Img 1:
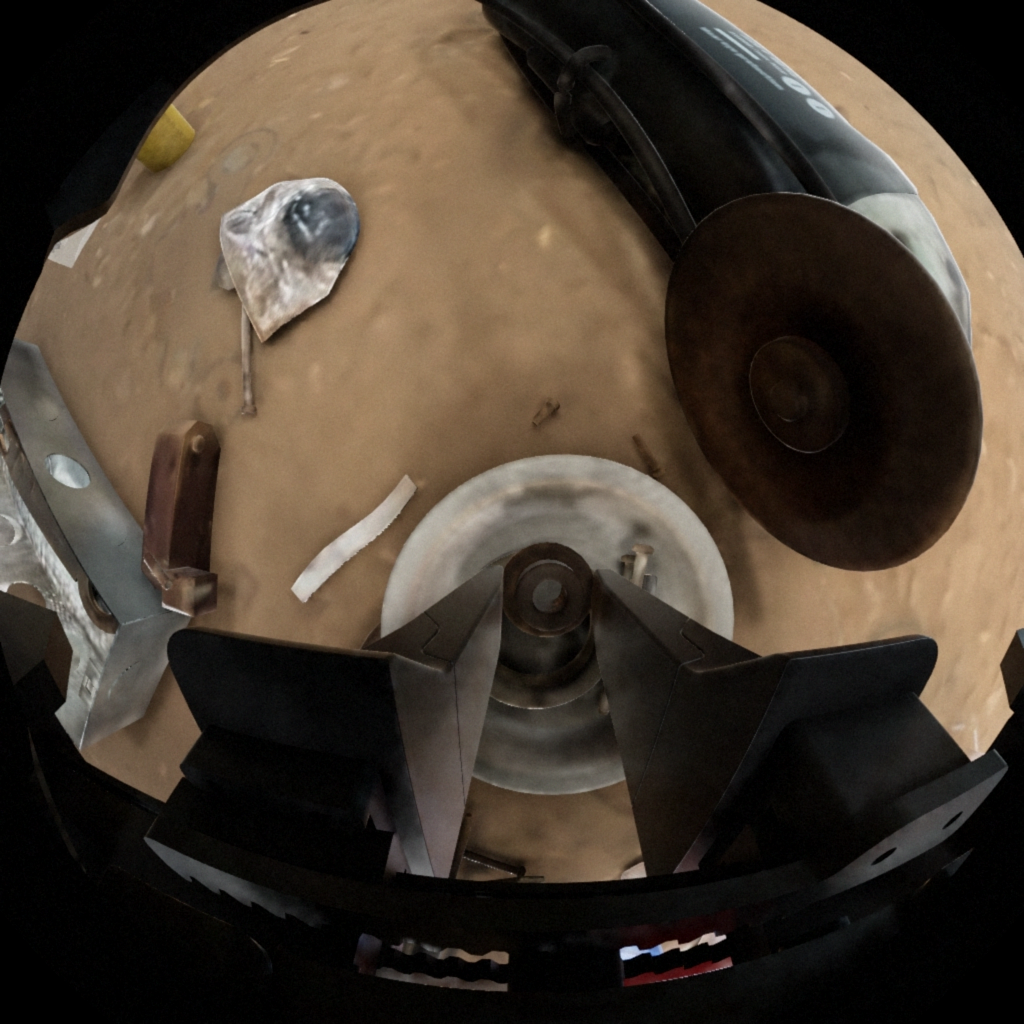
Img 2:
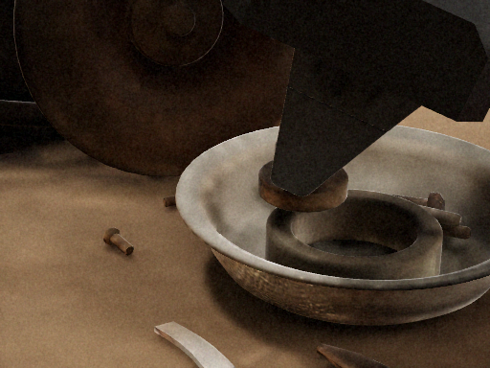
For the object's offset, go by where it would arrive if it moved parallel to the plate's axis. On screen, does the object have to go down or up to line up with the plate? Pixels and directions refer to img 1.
Down
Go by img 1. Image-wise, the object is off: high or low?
High
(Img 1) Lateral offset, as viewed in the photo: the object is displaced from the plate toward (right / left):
Left
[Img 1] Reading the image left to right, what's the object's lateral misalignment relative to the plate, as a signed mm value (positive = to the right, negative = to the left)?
-5.3 mm
